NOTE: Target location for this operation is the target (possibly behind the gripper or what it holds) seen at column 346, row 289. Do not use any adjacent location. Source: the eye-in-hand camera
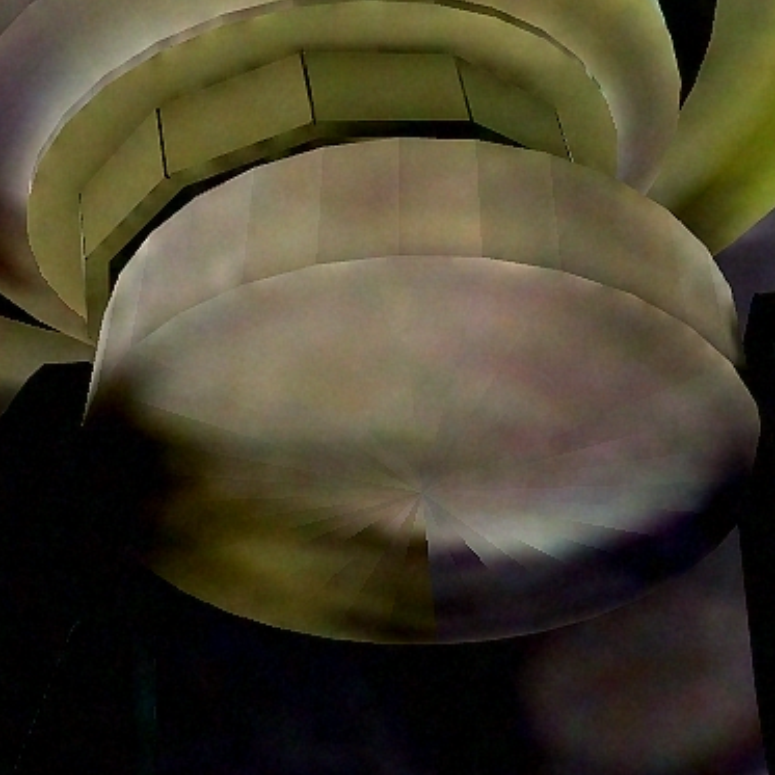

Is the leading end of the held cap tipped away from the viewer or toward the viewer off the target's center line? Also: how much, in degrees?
12 degrees away
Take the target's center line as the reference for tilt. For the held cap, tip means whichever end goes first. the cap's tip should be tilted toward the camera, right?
yes
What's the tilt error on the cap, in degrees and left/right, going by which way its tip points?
9° right
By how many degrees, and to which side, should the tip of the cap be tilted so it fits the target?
9° to the left
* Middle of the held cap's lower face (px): (421, 383)
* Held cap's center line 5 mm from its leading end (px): (421, 446)
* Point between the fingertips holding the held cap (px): (419, 385)
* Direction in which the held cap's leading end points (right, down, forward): [-0.01, -0.80, 0.61]
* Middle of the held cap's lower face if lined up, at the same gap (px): (367, 393)
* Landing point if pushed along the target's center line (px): (398, 280)
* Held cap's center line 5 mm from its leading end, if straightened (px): (436, 453)
